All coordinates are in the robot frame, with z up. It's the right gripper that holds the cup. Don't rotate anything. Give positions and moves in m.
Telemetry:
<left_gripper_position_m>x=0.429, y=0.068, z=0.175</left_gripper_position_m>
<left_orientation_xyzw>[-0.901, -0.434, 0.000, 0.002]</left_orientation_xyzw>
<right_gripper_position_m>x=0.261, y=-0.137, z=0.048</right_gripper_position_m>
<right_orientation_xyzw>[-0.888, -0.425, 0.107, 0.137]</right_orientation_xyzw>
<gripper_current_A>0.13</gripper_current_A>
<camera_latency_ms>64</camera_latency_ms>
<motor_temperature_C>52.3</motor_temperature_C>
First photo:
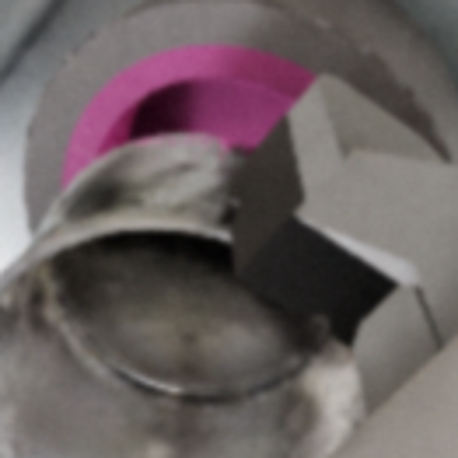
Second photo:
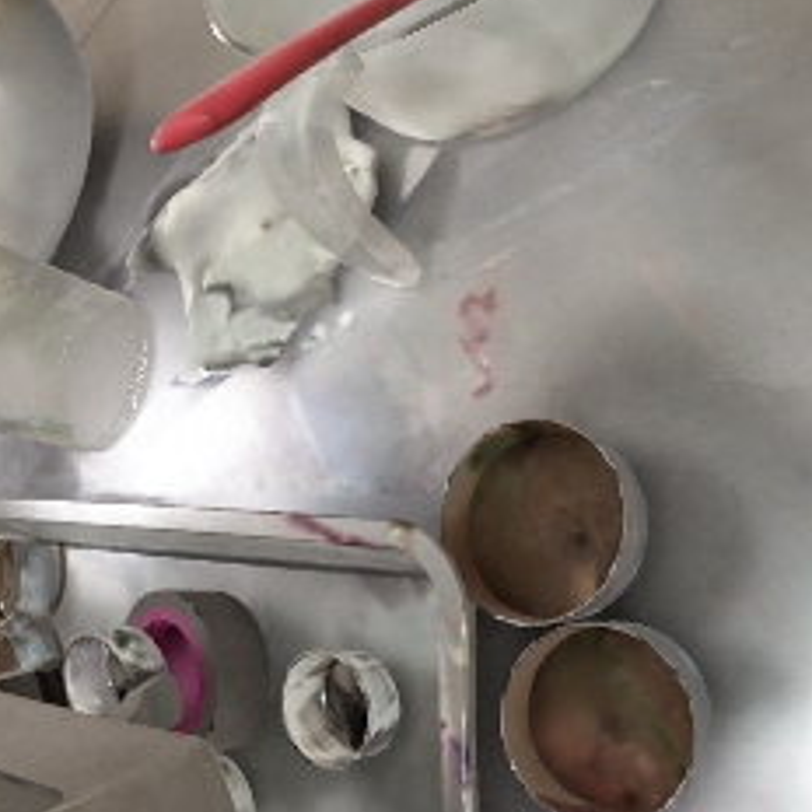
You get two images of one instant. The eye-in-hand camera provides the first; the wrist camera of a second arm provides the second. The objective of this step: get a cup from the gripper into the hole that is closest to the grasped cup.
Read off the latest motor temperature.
52.3 C

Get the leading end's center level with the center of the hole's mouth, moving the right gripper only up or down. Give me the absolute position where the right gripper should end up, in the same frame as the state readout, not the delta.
x=0.261, y=-0.137, z=0.034

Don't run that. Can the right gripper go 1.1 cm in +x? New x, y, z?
x=0.272, y=-0.137, z=0.048
